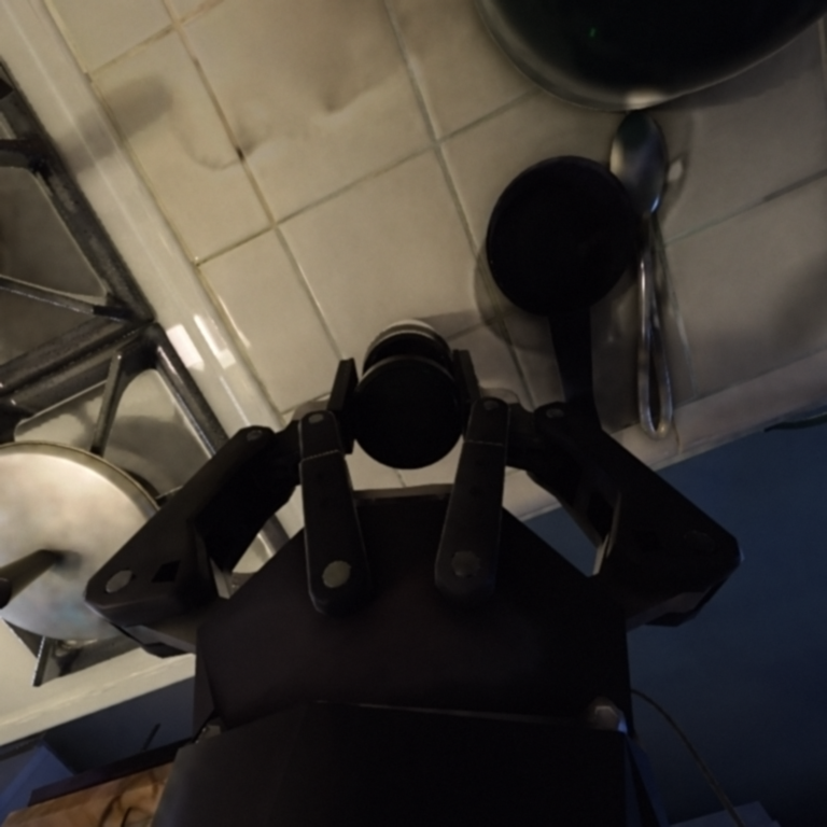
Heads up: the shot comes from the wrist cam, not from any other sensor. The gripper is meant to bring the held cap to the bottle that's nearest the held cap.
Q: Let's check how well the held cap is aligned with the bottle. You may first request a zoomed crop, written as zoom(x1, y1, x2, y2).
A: zoom(310, 270, 520, 480)
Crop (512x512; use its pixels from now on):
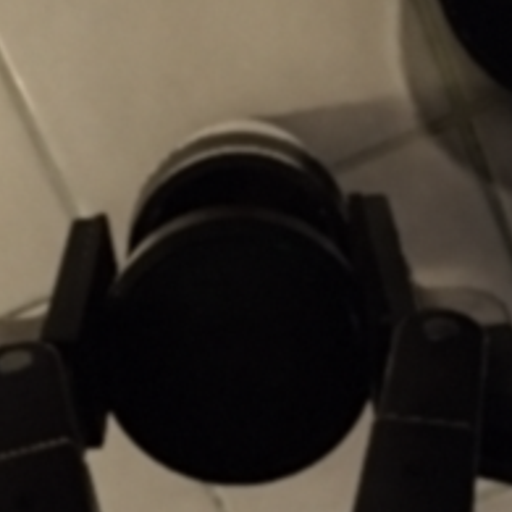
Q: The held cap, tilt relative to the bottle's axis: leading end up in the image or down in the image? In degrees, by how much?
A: up, 2°
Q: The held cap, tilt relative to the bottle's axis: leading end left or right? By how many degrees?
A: 0°
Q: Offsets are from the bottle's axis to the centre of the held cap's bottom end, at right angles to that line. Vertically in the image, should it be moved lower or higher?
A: Higher
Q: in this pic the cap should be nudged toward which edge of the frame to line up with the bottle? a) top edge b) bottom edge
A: a
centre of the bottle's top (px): [240, 267]
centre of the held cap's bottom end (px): [237, 334]
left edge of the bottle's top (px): [125, 267]
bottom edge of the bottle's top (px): [240, 376]
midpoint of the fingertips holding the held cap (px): [234, 248]
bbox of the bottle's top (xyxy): [126, 151, 353, 375]
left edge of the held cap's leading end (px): [107, 334]
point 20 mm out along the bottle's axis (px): [239, 291]
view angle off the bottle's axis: 11°
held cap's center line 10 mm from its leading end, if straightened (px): [237, 350]
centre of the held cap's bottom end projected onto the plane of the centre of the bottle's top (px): [238, 325]
